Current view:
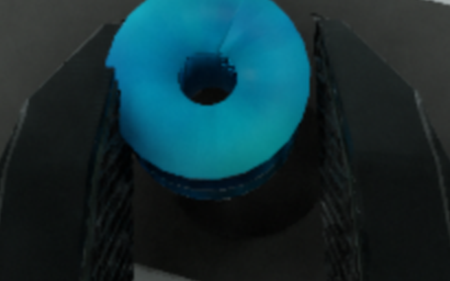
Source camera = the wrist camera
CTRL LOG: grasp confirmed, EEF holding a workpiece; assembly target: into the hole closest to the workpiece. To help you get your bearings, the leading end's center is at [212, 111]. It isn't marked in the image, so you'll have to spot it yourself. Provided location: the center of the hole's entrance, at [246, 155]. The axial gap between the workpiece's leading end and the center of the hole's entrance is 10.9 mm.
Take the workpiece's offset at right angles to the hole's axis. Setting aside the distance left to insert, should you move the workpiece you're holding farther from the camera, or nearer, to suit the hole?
Nearer
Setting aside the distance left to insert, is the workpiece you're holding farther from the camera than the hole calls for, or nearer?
Farther
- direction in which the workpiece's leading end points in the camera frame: [-0.01, 0.28, 0.96]
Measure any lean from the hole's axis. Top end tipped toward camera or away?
toward
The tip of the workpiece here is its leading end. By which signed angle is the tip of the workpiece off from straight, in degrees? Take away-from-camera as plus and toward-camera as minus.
+10°
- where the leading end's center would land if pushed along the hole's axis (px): [215, 144]
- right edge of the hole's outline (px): [330, 152]
